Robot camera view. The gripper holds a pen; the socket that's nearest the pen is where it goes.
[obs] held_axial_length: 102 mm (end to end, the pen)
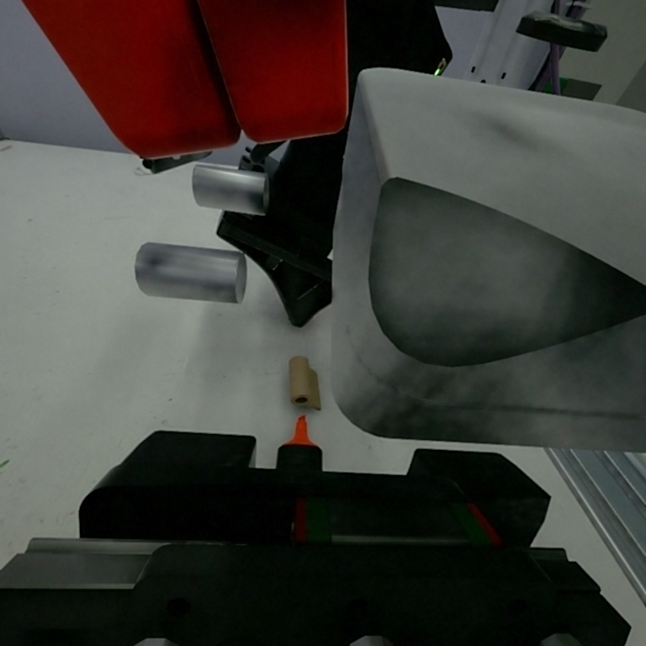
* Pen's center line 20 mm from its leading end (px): (300, 441)

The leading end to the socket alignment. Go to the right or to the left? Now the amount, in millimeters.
0.1 mm right

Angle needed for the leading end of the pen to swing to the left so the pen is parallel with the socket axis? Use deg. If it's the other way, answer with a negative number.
5.6

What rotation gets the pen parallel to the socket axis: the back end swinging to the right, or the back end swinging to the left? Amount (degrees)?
5.6° right
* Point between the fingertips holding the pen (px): (297, 513)
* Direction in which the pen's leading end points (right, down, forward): [-0.02, -0.53, 0.85]
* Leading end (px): (302, 415)
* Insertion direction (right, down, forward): [-0.12, -0.71, 0.69]

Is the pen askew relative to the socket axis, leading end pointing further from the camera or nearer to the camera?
Further

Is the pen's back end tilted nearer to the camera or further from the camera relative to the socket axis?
Nearer

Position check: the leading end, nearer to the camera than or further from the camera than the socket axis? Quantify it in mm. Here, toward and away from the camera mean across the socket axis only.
1.7 mm nearer

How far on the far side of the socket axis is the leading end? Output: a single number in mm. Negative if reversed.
-1.7
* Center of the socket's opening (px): (301, 400)
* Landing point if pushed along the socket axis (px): (301, 399)
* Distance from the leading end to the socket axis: 1.7 mm
